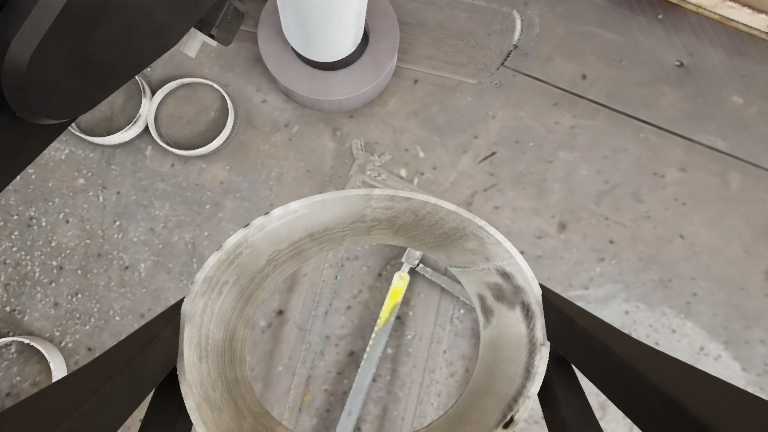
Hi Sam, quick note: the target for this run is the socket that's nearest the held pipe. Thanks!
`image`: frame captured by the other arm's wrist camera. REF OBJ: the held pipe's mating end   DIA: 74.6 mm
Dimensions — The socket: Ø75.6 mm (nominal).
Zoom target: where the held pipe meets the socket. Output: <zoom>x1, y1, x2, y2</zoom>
<zoom>220, 0, 380, 160</zoom>
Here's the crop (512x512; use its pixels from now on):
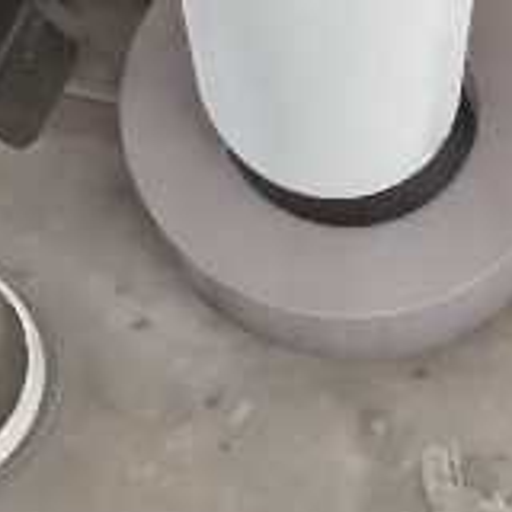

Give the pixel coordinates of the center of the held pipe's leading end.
(330, 73)

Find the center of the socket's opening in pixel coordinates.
(348, 105)

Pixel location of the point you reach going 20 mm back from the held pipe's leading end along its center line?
(329, 32)

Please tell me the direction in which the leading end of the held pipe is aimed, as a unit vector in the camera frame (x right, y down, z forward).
[-0.12, 0.13, 0.98]

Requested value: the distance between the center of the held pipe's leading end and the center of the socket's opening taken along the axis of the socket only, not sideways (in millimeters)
8 mm

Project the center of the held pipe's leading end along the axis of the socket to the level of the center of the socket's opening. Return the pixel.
(332, 89)

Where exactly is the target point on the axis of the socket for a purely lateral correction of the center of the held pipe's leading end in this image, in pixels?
(346, 89)

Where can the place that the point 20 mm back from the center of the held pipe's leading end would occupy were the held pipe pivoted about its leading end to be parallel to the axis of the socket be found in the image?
(324, 29)

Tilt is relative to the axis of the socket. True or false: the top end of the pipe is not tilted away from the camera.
True

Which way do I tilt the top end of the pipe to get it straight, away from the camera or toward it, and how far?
Away from the camera, 3 degrees

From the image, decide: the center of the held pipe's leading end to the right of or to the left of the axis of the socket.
Left

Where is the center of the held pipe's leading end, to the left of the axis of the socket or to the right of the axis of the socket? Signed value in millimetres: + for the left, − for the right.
+4

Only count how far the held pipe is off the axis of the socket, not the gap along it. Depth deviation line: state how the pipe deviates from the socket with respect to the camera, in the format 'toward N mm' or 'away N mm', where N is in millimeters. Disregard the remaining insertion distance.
away 5 mm

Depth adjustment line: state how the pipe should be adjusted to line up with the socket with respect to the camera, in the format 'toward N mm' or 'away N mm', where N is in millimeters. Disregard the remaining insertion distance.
toward 5 mm

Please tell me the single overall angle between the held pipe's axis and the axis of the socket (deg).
5°
